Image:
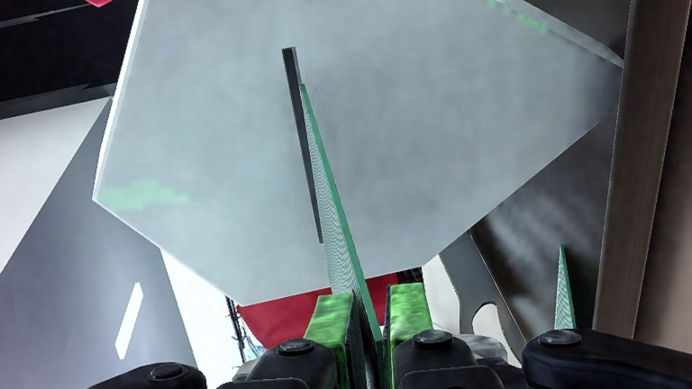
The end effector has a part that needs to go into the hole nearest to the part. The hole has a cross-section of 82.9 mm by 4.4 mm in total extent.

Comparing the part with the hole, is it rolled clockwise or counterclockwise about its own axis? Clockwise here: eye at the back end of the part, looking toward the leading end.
Clockwise

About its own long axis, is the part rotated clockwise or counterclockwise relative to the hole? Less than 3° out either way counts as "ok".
ok

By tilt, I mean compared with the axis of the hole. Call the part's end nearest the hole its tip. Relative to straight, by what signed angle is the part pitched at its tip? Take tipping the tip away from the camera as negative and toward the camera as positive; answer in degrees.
-5°

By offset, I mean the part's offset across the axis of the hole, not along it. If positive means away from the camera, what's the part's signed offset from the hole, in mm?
+8.9 mm

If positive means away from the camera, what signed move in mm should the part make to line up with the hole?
-8.9 mm

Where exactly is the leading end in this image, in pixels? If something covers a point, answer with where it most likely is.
[317, 189]

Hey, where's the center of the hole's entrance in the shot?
[308, 155]

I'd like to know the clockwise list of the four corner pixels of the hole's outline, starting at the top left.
[281, 49], [295, 46], [330, 241], [319, 243]

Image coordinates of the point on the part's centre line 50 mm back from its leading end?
[340, 275]

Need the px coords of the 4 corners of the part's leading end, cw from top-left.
[299, 84], [304, 83], [332, 277], [328, 278]

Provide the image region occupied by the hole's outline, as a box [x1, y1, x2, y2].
[281, 46, 330, 243]

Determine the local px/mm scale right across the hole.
2.8

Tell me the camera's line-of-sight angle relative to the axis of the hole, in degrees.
34°

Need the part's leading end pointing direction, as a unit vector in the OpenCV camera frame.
[-0.17, -0.51, 0.84]

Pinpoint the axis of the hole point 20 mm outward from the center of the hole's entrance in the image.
[317, 187]

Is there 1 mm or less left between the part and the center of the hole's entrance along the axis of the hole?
No

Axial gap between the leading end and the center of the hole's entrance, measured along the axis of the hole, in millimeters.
8.9 mm

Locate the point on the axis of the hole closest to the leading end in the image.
[312, 168]
